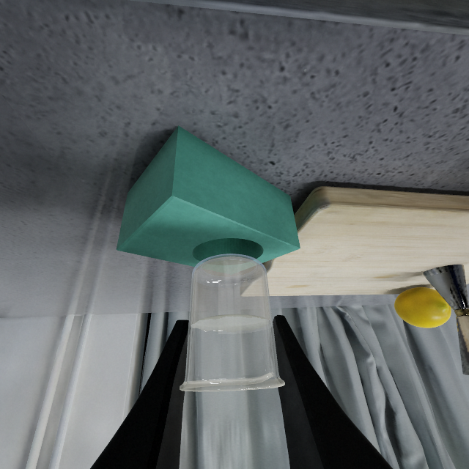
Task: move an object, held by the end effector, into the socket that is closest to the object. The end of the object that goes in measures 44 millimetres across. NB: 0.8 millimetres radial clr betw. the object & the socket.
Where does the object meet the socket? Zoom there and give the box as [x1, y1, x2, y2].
[120, 210, 340, 430]
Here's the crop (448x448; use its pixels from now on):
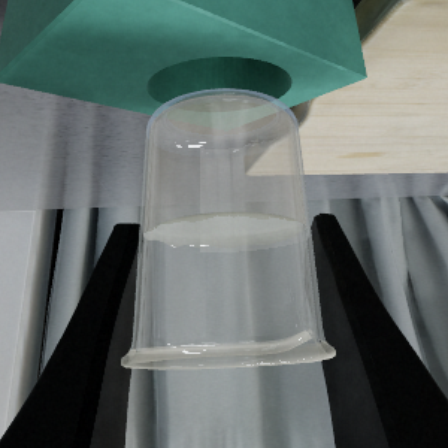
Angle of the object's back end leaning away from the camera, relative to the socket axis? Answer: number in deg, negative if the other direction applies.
-5
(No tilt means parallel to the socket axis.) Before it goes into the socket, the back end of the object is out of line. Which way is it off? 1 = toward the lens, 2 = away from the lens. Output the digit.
1
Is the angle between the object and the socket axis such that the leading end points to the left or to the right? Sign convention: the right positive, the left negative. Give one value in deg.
1
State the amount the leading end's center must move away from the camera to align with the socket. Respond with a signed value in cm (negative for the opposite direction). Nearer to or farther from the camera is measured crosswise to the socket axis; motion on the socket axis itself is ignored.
0.48
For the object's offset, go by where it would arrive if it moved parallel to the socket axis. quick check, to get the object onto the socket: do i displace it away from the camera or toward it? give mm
away from the camera, 4.8 mm
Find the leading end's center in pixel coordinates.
(222, 115)
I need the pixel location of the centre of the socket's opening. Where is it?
(219, 88)
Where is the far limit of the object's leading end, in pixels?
(222, 139)
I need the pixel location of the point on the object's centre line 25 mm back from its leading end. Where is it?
(224, 201)
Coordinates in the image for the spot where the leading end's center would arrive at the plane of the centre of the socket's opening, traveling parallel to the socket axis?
(220, 82)
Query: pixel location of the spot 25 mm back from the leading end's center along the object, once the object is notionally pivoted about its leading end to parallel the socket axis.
(225, 202)
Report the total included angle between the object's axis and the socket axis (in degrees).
5 deg
